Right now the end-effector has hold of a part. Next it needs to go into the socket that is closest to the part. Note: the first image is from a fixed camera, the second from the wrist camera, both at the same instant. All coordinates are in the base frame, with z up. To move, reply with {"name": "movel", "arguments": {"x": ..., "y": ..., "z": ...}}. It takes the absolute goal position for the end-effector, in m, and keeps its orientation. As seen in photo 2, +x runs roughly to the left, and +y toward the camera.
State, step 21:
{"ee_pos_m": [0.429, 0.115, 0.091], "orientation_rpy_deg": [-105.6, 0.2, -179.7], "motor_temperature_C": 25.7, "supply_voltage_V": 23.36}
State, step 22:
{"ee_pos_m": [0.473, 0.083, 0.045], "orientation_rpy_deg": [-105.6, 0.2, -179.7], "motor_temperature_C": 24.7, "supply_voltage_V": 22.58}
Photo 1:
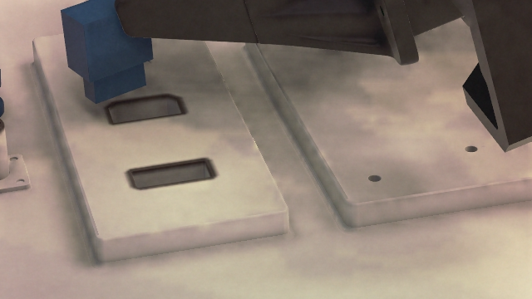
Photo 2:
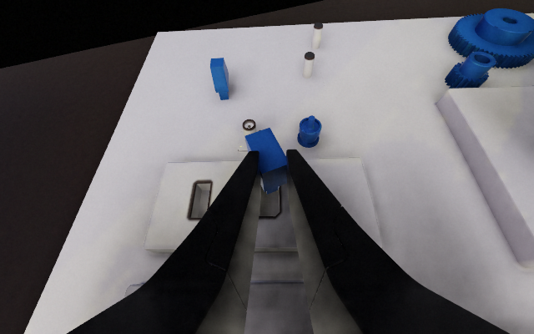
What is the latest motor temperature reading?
24.7 C

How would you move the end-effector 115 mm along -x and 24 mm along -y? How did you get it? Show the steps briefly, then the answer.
Now at [0.473, 0.083, 0.045]
Move by [-0.115, -0.024, 0.000]
x: 0.473 - 0.115 = 0.358
y: 0.083 - 0.024 = 0.059
z: 0.045 + 0.000 = 0.045
=> {"name": "movel", "arguments": {"x": 0.358, "y": 0.059, "z": 0.045}}
